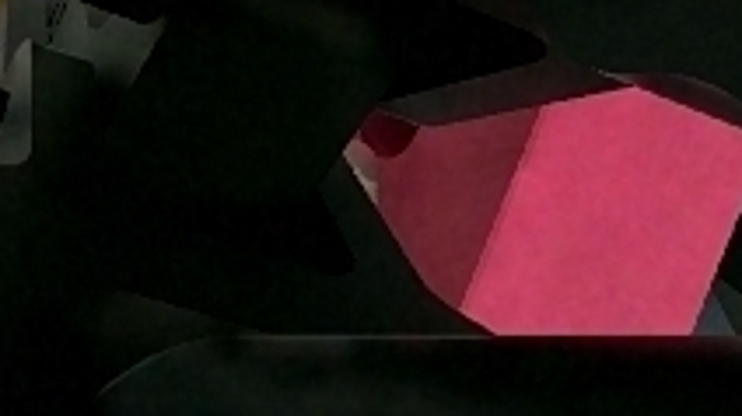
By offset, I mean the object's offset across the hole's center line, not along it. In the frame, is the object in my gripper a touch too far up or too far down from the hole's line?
down
